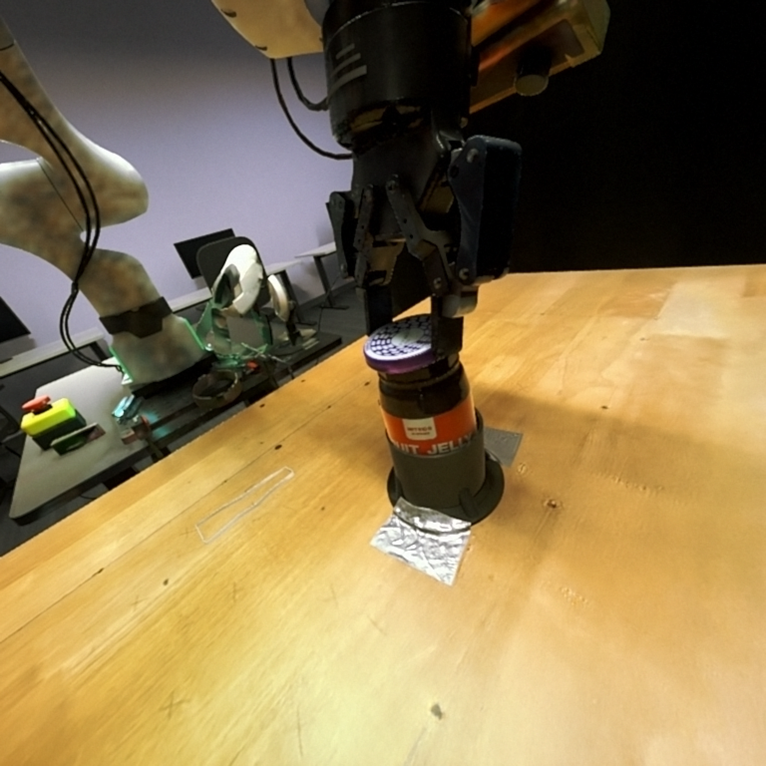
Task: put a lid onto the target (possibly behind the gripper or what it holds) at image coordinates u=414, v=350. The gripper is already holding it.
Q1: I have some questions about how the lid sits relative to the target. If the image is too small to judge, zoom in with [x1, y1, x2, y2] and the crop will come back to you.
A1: [330, 220, 510, 400]
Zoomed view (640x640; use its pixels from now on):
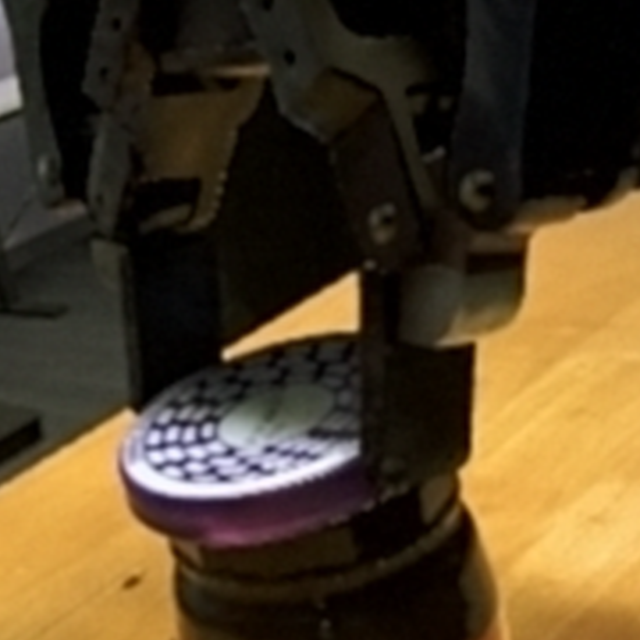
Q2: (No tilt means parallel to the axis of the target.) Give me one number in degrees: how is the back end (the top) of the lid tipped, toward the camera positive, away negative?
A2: +3°
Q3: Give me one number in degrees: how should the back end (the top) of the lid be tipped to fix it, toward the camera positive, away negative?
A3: -3°
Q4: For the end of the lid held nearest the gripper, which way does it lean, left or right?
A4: left
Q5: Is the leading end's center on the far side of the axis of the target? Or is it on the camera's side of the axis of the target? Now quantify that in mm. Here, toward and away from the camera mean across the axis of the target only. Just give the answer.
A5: 2.3 mm to the camera's side
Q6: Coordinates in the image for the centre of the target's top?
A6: [302, 465]
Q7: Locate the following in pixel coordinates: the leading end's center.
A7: [285, 447]
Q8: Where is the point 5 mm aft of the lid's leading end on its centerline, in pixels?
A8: [278, 425]
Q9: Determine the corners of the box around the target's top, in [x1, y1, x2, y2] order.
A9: [161, 402, 450, 540]
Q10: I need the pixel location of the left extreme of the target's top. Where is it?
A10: [158, 498]
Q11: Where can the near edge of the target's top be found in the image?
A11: [318, 534]
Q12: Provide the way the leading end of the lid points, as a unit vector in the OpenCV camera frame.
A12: [0.31, 0.79, 0.52]
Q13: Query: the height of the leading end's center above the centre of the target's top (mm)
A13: 5.8
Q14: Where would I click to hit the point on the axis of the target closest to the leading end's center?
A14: [296, 439]
